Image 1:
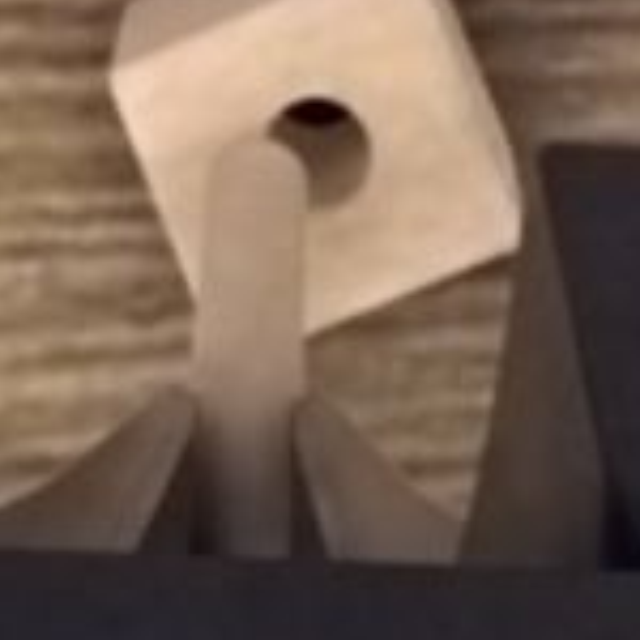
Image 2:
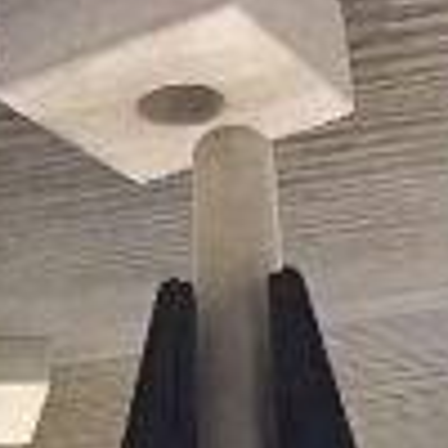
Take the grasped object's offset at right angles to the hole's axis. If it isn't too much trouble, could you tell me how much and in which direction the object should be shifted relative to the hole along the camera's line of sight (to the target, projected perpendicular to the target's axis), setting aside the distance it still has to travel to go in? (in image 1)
0.9 mm away from the camera
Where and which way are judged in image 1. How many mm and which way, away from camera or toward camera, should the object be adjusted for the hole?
0.9 mm away from the camera.
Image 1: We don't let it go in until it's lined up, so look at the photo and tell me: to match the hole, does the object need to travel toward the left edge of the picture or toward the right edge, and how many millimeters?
Toward the right edge, 5.3 mm
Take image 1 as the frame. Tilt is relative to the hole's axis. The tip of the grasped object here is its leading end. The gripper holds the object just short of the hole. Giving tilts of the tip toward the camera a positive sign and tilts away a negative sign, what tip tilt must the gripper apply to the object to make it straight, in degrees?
-18°
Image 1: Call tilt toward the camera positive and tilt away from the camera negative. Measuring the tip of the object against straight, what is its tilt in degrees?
+18°
